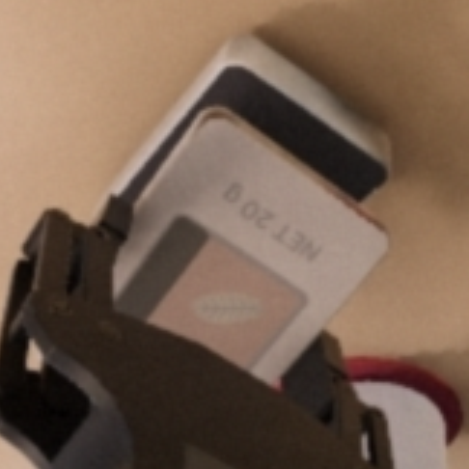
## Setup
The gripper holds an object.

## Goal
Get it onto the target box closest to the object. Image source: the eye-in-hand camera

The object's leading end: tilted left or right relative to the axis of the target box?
Left
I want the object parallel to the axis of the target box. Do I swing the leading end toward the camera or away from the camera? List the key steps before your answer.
If it were straight, the object would be seen about 48° from end-on
It's seen about 25° from end-on
Its back end leans 48 - 25 = 23° toward the camera, so its leading end points away from the camera
So: Toward
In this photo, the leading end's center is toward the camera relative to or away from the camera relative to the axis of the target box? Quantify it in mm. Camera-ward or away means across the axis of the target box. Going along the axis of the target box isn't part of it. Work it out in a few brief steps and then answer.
Leading end at (208, 289), target box at (226, 208)
Gap along the axis ≈ 28.0 mm
Pushed straight on, it lands at (223, 223)
Its miss has a component of 15.1 px away from the camera
Scale that way ≈ 2.41 px/mm
Offset = 15.1 / 2.41 = 6.3 mm
So: 6.3 mm away
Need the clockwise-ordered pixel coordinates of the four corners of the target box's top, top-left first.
(231, 52), (400, 173), (223, 321), (78, 238)
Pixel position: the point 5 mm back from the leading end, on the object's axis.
(209, 296)
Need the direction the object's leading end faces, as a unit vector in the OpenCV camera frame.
[-0.02, -0.35, 0.94]
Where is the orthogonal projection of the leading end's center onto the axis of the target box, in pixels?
(212, 274)
